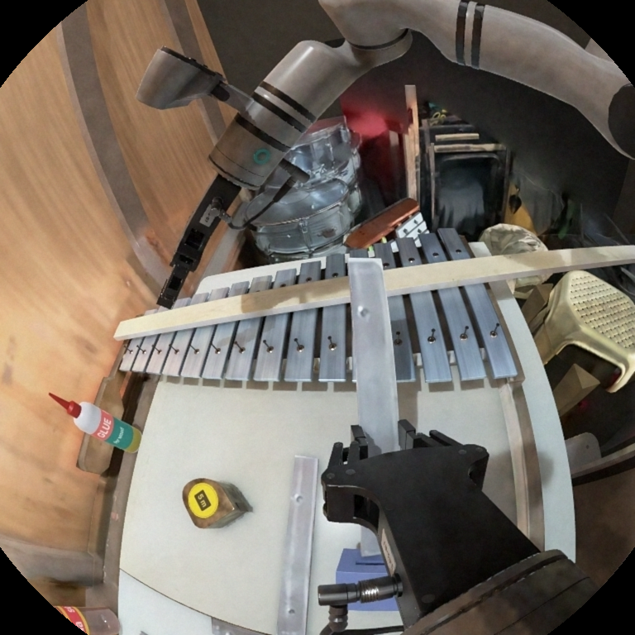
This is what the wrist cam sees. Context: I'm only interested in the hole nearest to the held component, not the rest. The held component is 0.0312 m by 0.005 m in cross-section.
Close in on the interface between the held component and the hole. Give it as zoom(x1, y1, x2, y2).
zoom(330, 510, 430, 610)
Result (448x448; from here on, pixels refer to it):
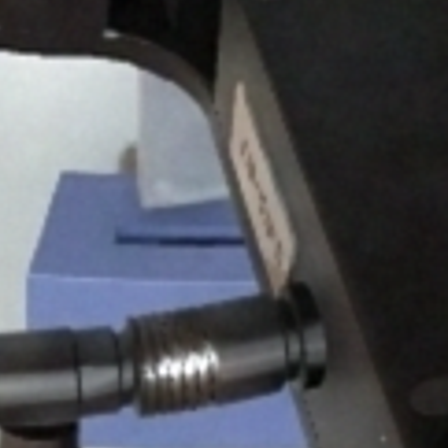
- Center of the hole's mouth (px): (206, 236)
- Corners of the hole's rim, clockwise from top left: (116, 225), (299, 225), (299, 244), (112, 244)
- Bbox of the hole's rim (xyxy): [112, 225, 299, 244]
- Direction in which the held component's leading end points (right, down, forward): [0.05, 0.97, -0.24]
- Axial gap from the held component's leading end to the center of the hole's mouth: 4.5 mm
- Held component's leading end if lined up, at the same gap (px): (207, 218)
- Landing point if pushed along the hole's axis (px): (226, 212)
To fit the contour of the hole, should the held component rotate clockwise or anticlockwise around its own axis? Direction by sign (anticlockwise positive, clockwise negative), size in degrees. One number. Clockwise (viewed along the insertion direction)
-16
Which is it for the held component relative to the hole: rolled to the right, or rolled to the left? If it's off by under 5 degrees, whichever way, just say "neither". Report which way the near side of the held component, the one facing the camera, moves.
Right
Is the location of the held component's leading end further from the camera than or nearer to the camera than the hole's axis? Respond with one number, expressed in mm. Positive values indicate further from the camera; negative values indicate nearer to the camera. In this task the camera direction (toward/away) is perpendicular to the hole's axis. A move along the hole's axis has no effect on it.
+7.9
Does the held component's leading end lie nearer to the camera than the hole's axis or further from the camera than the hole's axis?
Further
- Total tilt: 1 degree
